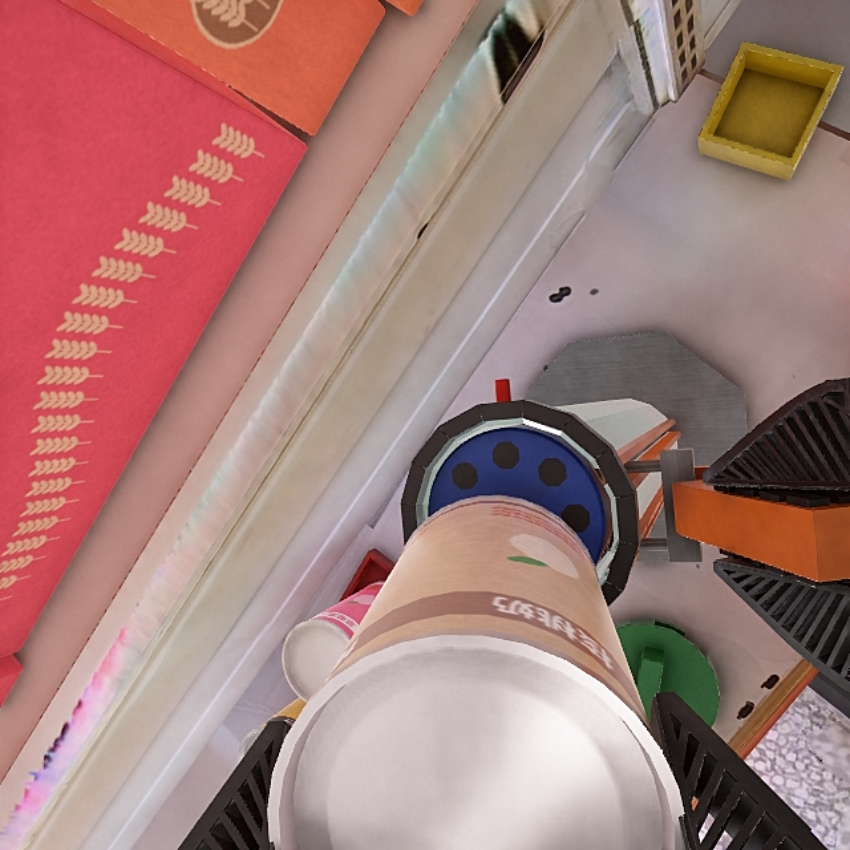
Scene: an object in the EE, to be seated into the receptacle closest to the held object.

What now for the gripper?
Tilt the object's back end 15.2° left and 2.1° up in the image, pivoting on its leading end. Move the object 0.6 mm left and 18.5 mm up in the image. Then push it straight in.
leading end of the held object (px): [494, 597]
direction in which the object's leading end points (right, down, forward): [0.13, -0.09, 0.99]
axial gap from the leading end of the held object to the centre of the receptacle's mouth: 19.6 mm
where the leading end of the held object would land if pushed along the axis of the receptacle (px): [512, 580]
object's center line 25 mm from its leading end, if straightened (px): [466, 623]
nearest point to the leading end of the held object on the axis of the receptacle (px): [493, 534]
